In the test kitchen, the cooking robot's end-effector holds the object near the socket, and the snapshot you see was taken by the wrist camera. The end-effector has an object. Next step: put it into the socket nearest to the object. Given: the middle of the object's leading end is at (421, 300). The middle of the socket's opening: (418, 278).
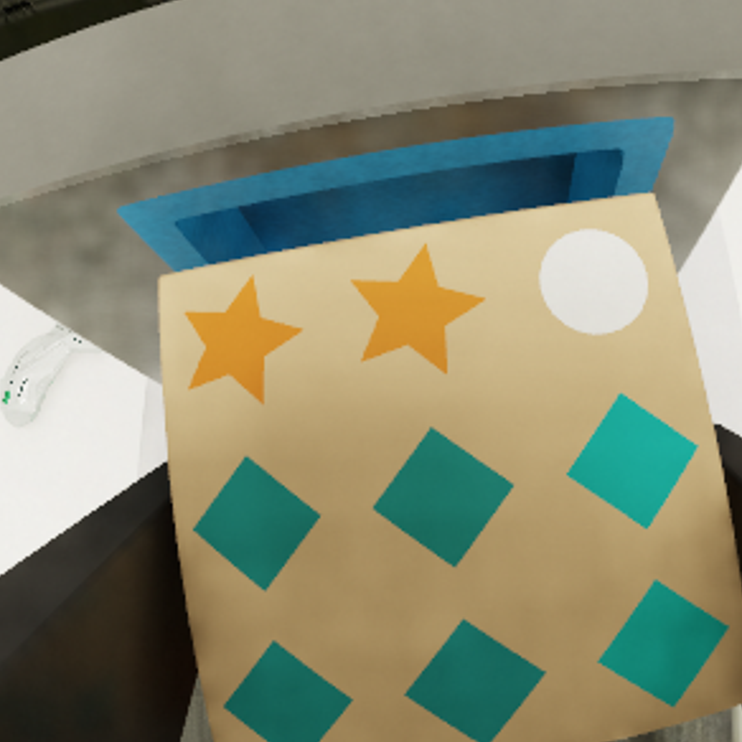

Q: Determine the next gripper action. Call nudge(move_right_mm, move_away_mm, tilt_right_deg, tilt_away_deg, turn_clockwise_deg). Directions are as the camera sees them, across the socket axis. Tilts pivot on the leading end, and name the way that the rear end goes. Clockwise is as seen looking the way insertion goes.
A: nudge(0.1, 7.3, -1, -5, -1)
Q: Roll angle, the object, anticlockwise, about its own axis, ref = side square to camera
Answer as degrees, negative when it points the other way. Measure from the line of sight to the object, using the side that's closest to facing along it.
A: 1
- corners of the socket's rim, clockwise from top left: (168, 220), (630, 146), (575, 316), (294, 359)
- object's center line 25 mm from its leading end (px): (447, 467)
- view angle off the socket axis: 65°
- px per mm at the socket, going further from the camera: 2.6
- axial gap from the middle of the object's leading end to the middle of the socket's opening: 7.1 mm
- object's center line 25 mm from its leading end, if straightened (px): (443, 466)
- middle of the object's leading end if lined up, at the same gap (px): (423, 318)
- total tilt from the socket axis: 5°
